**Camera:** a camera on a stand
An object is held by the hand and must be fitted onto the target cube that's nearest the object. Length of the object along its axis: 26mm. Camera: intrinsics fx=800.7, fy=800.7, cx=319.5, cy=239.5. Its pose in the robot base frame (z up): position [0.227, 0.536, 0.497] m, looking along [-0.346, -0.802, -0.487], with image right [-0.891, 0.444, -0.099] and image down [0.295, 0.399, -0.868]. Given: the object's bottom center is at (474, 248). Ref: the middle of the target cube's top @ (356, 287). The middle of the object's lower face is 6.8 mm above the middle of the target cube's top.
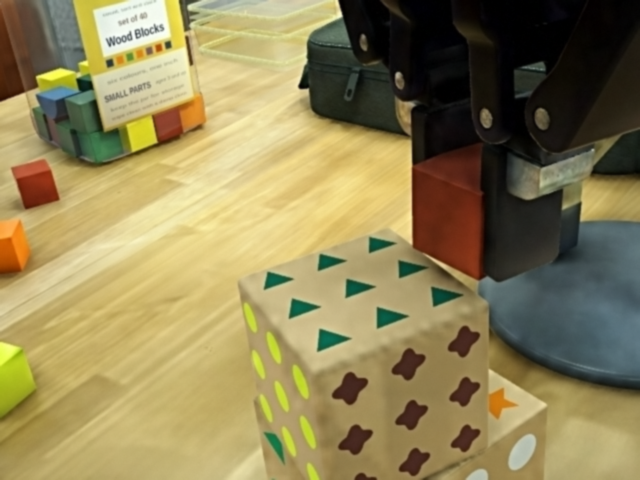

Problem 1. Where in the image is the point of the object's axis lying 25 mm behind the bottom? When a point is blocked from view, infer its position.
(477, 167)

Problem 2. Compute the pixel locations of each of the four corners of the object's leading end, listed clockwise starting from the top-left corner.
(411, 248), (471, 219), (539, 248), (478, 282)

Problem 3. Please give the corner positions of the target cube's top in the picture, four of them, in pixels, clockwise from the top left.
(235, 276), (388, 224), (490, 300), (313, 370)

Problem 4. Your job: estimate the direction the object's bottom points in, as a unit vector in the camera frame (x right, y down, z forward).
[0.07, 0.87, 0.49]

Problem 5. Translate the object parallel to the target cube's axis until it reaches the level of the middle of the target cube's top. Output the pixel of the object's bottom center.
(474, 269)

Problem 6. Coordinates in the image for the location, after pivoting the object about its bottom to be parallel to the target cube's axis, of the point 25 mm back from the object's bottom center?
(474, 167)

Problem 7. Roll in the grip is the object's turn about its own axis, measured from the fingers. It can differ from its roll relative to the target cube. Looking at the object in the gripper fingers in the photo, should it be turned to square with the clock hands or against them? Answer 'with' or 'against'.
with

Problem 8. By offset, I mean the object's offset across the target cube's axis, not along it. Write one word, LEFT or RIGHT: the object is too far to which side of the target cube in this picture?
RIGHT

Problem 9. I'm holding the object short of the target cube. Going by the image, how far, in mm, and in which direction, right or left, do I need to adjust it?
33.7 mm, left

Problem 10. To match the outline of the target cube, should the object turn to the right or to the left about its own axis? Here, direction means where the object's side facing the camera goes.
Left

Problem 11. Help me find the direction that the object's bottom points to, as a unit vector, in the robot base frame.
[0.03, -0.02, -1.00]

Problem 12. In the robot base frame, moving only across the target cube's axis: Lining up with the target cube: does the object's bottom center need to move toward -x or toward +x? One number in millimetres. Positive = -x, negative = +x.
-32.7

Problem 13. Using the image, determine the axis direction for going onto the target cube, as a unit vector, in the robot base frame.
[0.00, 0.00, -1.00]

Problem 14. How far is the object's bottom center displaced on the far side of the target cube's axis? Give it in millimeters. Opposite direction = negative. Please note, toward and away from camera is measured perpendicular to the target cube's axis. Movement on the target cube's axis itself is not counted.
7.3

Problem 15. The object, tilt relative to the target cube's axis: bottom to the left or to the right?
Left

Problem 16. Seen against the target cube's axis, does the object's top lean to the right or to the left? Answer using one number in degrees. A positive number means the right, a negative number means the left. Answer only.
1.9
